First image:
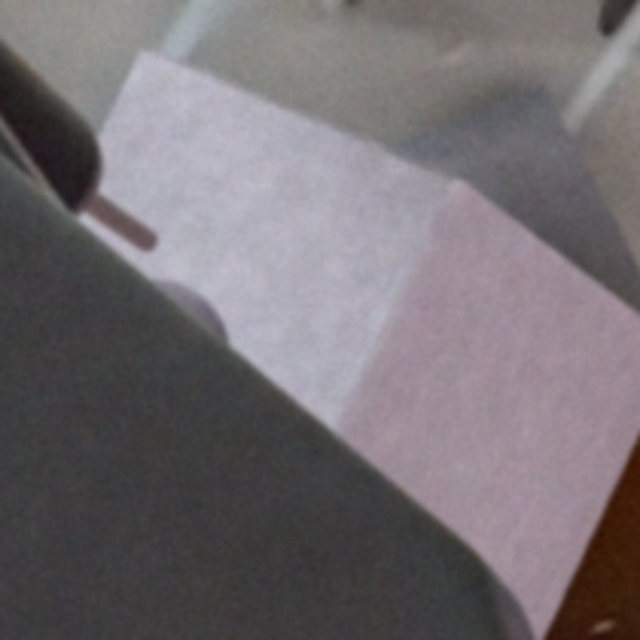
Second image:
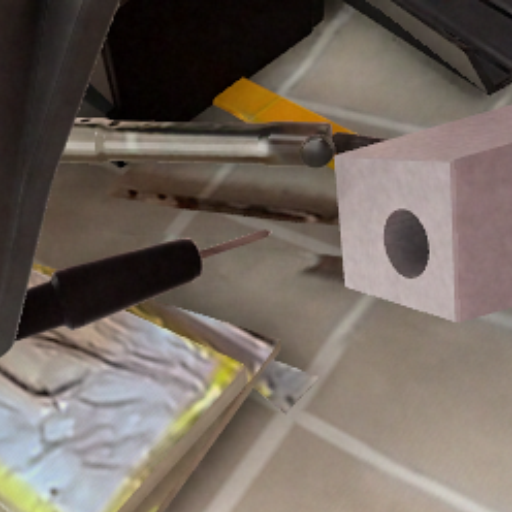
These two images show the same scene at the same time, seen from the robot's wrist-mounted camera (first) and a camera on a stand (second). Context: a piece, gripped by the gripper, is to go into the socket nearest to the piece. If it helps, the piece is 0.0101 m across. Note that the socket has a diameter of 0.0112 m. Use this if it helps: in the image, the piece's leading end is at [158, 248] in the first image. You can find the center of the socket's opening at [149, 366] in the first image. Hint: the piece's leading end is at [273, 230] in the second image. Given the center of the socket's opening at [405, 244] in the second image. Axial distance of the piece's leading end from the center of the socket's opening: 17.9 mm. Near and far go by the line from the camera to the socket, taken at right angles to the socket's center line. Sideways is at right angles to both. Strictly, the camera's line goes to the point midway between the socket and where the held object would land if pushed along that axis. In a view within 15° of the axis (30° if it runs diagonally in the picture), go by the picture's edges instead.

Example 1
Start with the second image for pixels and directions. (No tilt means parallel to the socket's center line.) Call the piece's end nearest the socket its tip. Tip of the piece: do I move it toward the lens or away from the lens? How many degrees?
Away from the lens, 3°
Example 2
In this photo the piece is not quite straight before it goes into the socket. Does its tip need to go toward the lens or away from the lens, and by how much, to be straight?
Away from the lens, 3°
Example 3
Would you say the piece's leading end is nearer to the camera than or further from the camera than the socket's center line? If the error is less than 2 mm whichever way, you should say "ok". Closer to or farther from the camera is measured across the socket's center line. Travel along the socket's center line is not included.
Further
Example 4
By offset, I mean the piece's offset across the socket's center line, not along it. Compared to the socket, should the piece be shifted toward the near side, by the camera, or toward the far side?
Toward the near side, 4.4 mm.
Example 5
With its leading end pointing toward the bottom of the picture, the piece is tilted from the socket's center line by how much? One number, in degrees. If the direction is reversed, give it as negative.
-3
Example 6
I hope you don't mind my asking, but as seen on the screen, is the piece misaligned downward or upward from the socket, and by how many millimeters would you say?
Upward, 7.9 mm
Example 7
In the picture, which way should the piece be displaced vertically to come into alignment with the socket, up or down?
Down
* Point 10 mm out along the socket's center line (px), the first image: [80, 333]
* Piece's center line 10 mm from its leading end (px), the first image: [78, 193]
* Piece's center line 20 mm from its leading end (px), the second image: [155, 270]
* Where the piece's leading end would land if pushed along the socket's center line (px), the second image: [378, 200]
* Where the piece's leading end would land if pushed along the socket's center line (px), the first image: [276, 315]
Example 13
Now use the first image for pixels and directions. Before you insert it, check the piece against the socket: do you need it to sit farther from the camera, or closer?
Farther
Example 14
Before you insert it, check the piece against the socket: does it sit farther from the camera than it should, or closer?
Closer
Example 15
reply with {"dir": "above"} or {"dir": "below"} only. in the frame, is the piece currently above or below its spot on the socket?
{"dir": "above"}
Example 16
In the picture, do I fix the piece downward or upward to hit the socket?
Fix it downward in the picture.
